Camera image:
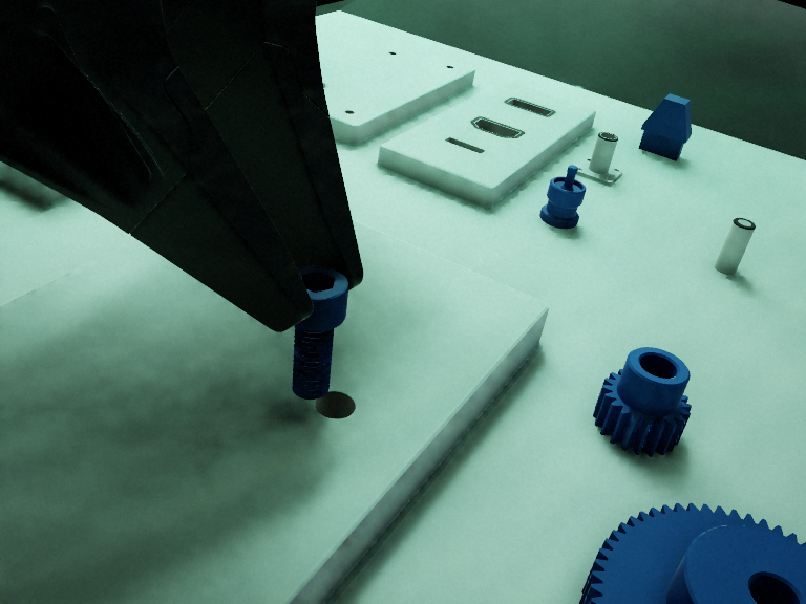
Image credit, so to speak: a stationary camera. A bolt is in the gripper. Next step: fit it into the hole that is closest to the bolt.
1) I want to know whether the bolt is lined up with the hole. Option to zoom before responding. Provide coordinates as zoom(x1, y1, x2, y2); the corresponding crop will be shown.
zoom(220, 250, 440, 470)
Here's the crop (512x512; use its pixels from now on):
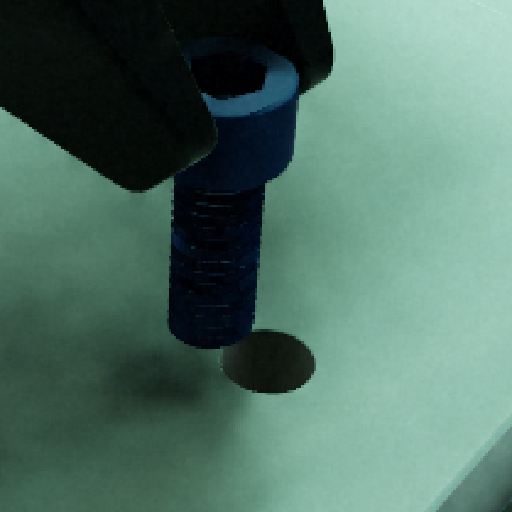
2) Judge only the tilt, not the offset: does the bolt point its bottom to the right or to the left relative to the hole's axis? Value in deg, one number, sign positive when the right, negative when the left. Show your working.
Bottom at x=210, y=322
20 mm back along its center line: x=221, y=152
If it were straight, that would be at x=229, y=151
The difference has a component of 7.7 px to the left
At about 11.4 px/mm, that's 7.7 / 11.4 = 0.7 mm
Its back end leans asin(0.7 / 20) = 2° that way, so its bottom points to the right
Answer: 2
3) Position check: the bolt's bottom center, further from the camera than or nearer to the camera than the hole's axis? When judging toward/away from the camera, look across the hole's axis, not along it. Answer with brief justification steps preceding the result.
Bottom at x=210, y=322, hole at x=267, y=360
Gap along the axis ≈ 5.1 mm
Pushed straight in, it lands at x=206, y=363
Its miss has a component of 9.6 px nearer to the camera
Scale that way ≈ 6.95 px/mm
Offset = 9.6 / 6.95 = 1.4 mm
Answer: Nearer
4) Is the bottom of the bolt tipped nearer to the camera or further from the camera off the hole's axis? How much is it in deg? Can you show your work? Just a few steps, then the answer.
If it were straight, the bolt would be seen about 50° from end-on
It's seen about 49° from end-on
Its back end leans 50 - 49 = 1° nearer to the camera, so its bottom points further from the camera
Answer: Further, 1 degree
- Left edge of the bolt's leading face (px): x=167, y=319
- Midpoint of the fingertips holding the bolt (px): x=241, y=131
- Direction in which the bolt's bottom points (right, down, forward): [-0.11, 0.81, 0.57]
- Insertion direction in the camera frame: [-0.14, 0.82, 0.56]
